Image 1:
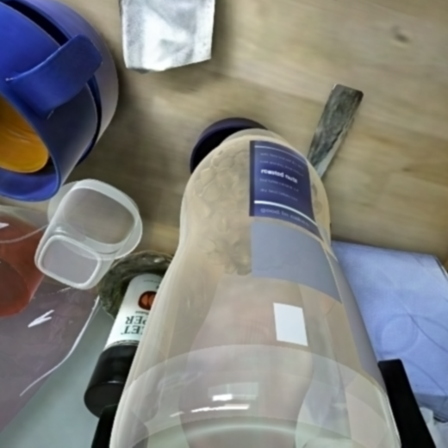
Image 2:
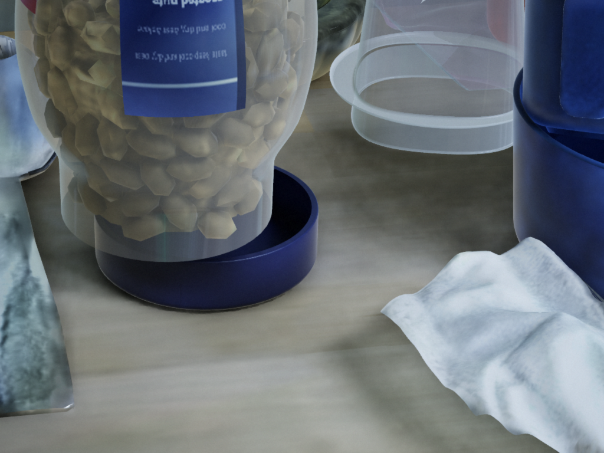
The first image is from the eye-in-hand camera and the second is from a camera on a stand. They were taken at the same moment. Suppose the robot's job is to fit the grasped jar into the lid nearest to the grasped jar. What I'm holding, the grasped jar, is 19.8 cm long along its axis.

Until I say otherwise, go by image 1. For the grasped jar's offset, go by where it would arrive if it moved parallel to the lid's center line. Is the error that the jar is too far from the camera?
No
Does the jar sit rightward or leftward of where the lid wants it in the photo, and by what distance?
Rightward, 13.1 mm
